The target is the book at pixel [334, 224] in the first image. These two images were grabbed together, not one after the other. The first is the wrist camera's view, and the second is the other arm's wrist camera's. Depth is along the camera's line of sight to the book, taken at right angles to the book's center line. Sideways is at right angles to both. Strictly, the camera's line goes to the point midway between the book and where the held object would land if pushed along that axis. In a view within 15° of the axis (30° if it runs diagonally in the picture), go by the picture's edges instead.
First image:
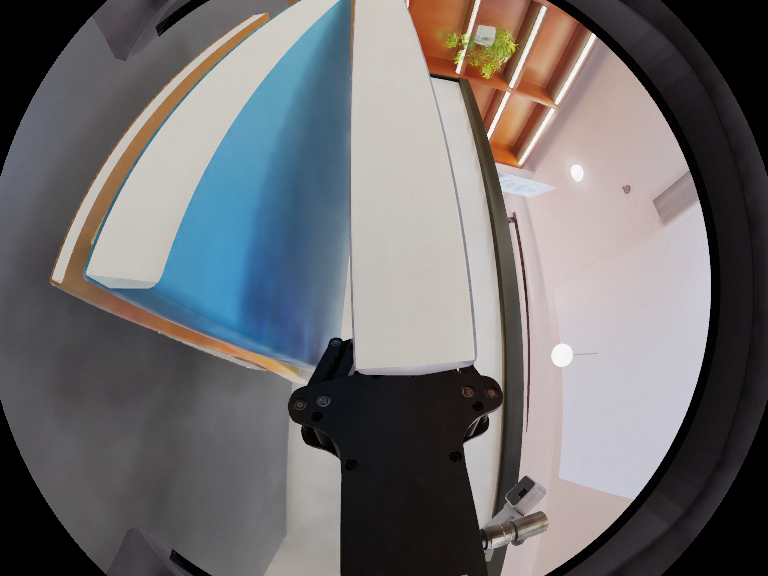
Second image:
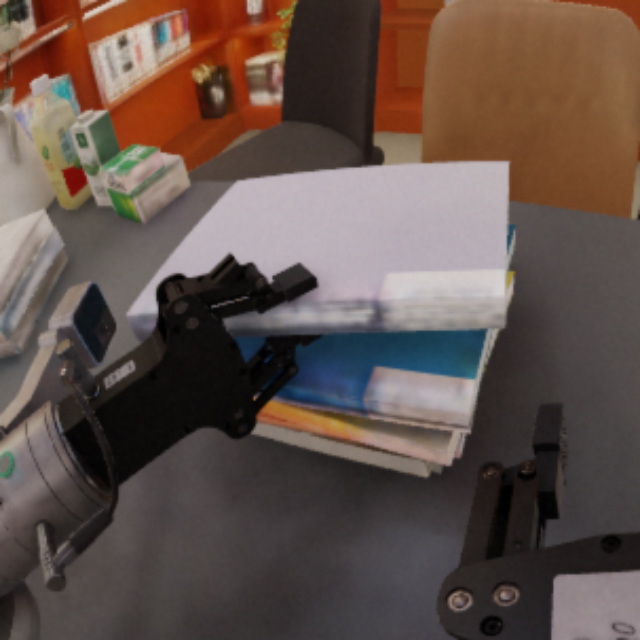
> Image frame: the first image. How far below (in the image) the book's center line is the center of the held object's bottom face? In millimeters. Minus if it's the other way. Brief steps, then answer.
Leading end at (365,213), book at (334,224)
Gap along the axis ≈ 17.5 mm
Pushed straight on, it lands at (338,211)
Its miss has a component of 13.3 px up in the image
Scale that way ≈ 1.6 px/mm
Offset = 13.3 / 1.6 = 8.3 mm
So: -8.3
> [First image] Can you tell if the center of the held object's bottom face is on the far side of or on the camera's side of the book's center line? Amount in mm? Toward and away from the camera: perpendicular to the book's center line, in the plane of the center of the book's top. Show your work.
The first image: leading end at (365,213), book at (334,224)
The second image: leading end at (335,249), book at (326,282)
Let g be the gap along the axis, d the offset away from the first image's camera, and s the offset downward in the first image
s ≈ -8.3 mm
In the first image it looks 19.0 mm out along the axis: 0.99 g + 0.15 d = 19.0
In the second image it looks 11.9 mm across the axis (right is positive): 1.0 d - 0.01 s = 11.9
Solving: g = 17.4 mm, d = 11.8 mm
So: Far side, 11.8 mm
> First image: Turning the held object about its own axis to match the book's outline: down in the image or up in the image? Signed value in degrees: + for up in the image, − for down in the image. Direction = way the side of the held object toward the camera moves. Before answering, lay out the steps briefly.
Across its leading end, its midline runs from (363,120) to (371,350)
Matched to the book, that would run from (363,132) to (370,349)
So it's rolled about 9° down in the image
So: 9
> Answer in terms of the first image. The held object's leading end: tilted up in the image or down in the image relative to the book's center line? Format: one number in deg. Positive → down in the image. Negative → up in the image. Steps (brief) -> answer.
Leading end at (365,213)
20 mm back along its center line: (396,212)
If it were straight, that would be at (396,216)
The difference has a component of 3.9 px up in the image
At about 1.54 px/mm, that's 3.9 / 1.54 = 2.5 mm
Its back end leans asin(2.5 / 20) = 7° that way, so its leading end points down in the image
So: 7
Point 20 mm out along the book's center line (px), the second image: (319,258)
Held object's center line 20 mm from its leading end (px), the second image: (330,221)
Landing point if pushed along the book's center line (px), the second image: (340,269)
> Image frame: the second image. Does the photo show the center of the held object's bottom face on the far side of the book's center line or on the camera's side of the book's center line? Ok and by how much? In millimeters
Far side, 8.5 mm
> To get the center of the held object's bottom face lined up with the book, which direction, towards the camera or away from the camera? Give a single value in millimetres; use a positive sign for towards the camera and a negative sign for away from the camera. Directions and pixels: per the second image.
8.5
